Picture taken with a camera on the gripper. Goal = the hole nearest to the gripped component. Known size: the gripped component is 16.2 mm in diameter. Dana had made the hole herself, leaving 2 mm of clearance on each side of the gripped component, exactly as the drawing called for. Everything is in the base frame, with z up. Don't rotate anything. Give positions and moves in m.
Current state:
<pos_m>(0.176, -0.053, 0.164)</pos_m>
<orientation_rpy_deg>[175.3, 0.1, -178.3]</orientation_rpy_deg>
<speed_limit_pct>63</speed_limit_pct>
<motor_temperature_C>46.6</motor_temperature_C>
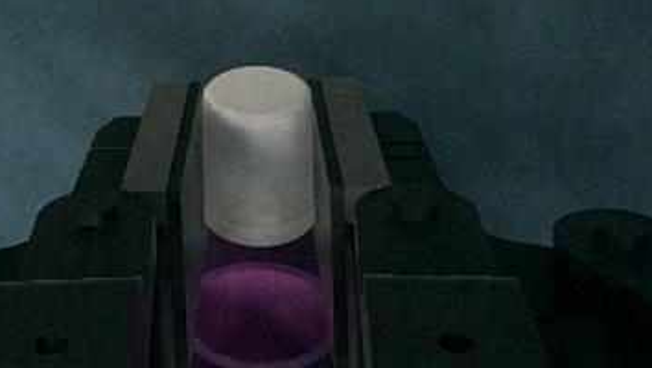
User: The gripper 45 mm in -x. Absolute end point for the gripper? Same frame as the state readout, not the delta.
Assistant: (0.131, -0.053, 0.164)
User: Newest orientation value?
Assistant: [175.3, 0.1, -178.3]
